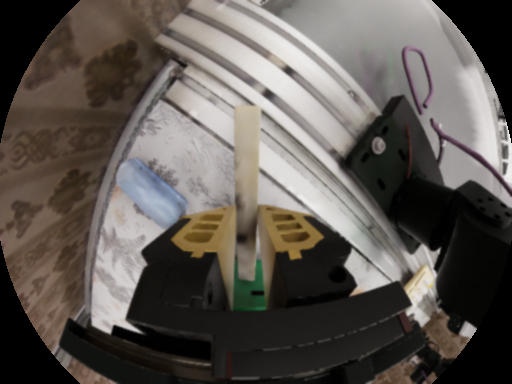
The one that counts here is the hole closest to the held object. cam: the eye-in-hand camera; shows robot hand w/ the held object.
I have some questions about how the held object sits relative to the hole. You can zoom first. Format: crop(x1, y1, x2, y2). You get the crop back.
crop(200, 220, 300, 320)
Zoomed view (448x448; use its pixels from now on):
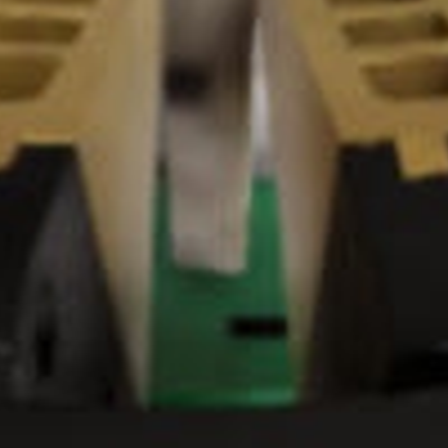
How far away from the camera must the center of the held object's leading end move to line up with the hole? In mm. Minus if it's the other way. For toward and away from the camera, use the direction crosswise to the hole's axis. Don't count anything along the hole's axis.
-9.1
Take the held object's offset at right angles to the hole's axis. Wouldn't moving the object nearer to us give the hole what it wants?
Yes
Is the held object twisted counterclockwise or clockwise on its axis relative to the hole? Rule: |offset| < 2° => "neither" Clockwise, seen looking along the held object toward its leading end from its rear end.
Clockwise
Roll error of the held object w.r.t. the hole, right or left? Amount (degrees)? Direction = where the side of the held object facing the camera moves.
Left, 9°
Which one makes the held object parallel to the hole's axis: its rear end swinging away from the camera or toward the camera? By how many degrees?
Away, 8°
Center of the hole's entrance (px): (276, 327)
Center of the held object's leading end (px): (209, 264)
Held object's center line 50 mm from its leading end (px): (208, 63)
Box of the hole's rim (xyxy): [234, 317, 318, 337]
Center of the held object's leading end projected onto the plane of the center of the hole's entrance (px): (208, 290)
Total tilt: 8°
